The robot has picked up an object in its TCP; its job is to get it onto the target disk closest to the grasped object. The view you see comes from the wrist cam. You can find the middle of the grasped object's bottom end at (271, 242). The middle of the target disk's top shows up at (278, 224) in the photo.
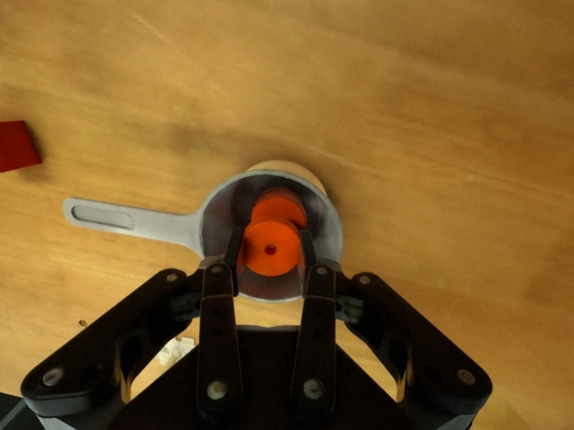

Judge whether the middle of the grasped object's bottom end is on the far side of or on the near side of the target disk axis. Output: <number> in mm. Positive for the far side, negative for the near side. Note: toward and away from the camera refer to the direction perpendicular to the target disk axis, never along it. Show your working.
Leading end at (271, 242), target disk at (278, 224)
Gap along the axis ≈ 15.0 mm
Pushed straight on, it lands at (274, 231)
Its miss has a component of 8.6 px to the far side
Scale that way ≈ 1.35 px/mm
Offset = 8.6 / 1.35 = 6.4 mm
So: 6.4

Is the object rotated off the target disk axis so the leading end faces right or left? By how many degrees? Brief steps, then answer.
Leading end at (271, 242)
10 mm back along its center line: (271, 250)
If it were straight, that would be at (269, 250)
The difference has a component of 1.9 px right
At about 1.7 px/mm, that's 1.9 / 1.7 = 1.1 mm
Its tail end leans asin(1.1 / 10) = 6° that way, so its leading end points left
So: 6° left
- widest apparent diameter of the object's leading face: 59 px
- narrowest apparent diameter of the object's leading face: 52 px
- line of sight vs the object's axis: 28°
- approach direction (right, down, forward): [0.08, -0.38, 0.92]
